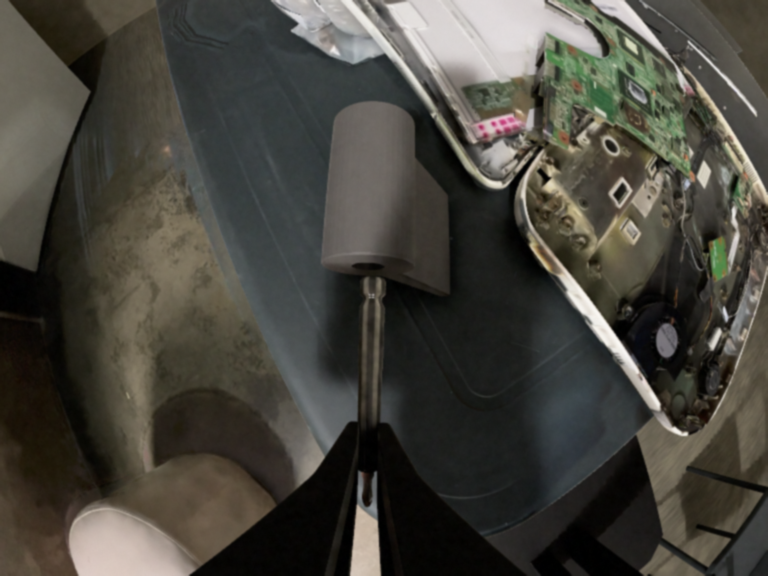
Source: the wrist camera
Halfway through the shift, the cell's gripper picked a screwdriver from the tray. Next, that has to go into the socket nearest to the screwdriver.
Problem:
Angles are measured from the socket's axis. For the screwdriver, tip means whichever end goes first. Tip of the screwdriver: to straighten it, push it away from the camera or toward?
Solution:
Away
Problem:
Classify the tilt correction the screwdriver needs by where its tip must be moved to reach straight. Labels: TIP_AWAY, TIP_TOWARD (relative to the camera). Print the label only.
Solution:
TIP_AWAY
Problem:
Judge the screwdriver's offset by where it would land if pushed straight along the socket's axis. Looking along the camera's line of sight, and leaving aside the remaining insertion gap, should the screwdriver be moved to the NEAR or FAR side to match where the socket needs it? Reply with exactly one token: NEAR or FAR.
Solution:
FAR
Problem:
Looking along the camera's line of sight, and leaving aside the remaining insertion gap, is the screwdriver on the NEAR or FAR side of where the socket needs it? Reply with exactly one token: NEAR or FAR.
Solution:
NEAR
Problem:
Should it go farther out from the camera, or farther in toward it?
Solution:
Farther out from the camera, 4.0 mm.
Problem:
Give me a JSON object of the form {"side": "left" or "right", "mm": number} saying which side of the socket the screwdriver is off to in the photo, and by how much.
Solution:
{"side": "right", "mm": 1.7}
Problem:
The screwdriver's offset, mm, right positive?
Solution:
1.7 mm
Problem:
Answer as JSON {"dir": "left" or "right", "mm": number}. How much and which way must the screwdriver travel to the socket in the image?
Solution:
{"dir": "left", "mm": 1.7}
